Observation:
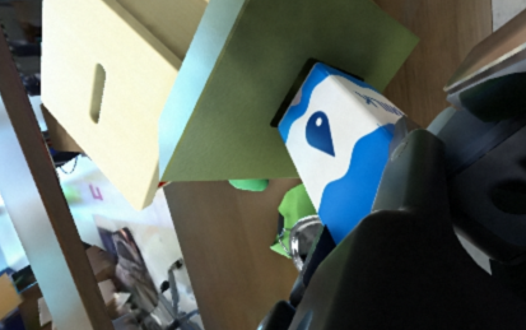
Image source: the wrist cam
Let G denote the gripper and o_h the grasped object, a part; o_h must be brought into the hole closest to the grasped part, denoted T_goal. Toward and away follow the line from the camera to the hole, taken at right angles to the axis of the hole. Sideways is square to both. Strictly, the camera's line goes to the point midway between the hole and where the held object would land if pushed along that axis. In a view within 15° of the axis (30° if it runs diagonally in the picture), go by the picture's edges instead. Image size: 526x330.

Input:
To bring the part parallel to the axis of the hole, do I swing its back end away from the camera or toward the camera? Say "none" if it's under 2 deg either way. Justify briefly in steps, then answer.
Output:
Leading end at [324, 104]
30 mm back along its center line: [355, 143]
If it were straight, that would be at [356, 146]
The difference has a component of 3.0 px toward the camera
At about 1.2 px/mm, that's 3.0 / 1.2 = 2.5 mm
Its back end leans asin(2.5 / 30) = 5° that way, so its leading end points away from the camera
Answer: Away

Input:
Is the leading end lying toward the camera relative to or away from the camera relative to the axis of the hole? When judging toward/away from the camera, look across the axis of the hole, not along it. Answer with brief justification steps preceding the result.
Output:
Leading end at [324, 104], hole at [319, 101]
Gap along the axis ≈ 2.2 mm
Pushed straight in, it lands at [322, 101]
Its miss has a component of 2.0 px away from the camera
Scale that way ≈ 1.31 px/mm
Offset = 2.0 / 1.31 = 1.5 mm
Answer: Away

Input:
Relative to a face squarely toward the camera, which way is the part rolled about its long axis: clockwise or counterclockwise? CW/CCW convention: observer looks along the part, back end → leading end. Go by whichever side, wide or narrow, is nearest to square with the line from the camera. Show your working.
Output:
Across its leading end, its midline runs from [306, 133] to [343, 73]
Square to the camera, that would run from [295, 127] to [352, 81]
So it's rolled about 26° counterclockwise
Answer: Counterclockwise
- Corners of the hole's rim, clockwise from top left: [309, 56], [365, 78], [327, 134], [267, 126]
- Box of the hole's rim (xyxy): [267, 56, 365, 134]
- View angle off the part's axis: 44 deg
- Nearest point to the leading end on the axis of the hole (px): [321, 104]
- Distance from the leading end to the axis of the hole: 1.8 mm
